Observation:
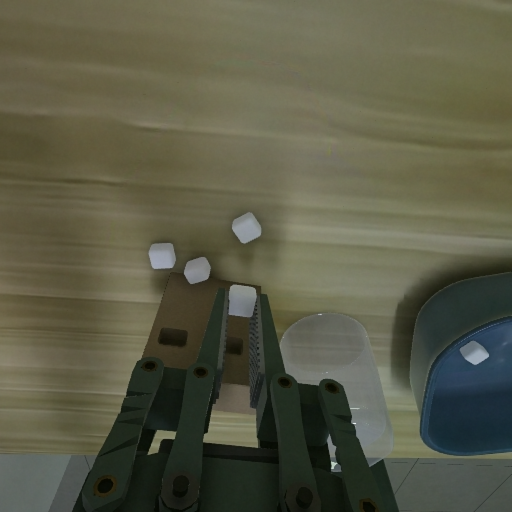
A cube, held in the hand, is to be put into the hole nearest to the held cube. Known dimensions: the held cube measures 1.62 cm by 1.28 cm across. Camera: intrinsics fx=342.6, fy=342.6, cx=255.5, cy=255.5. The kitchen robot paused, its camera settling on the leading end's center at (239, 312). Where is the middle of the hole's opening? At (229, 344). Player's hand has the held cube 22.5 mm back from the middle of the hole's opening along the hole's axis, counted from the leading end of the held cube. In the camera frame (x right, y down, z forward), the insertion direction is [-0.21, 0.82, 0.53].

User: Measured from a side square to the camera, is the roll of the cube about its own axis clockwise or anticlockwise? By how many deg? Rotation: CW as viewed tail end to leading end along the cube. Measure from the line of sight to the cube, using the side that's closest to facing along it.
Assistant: 5° anticlockwise

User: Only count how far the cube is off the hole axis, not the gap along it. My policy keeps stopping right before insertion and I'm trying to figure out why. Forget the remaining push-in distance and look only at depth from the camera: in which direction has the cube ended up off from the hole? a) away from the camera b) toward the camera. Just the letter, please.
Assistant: a

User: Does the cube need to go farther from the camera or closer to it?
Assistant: Closer to the camera, by 7.0 mm.

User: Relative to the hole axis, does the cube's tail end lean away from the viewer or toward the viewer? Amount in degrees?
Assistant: 9° away

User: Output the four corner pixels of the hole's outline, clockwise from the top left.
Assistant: (217, 334), (243, 338), (242, 355), (215, 351)

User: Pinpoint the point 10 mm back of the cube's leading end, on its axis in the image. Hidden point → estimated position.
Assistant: (242, 298)

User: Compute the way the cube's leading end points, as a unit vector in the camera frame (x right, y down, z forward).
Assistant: [-0.18, 0.90, 0.39]

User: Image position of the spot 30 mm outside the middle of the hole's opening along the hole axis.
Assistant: (238, 310)

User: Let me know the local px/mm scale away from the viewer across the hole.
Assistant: 1.2

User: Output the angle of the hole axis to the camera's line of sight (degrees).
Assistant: 43

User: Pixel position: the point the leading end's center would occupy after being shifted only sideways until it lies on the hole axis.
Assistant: (235, 319)

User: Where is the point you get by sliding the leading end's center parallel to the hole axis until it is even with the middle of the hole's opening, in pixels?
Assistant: (233, 337)
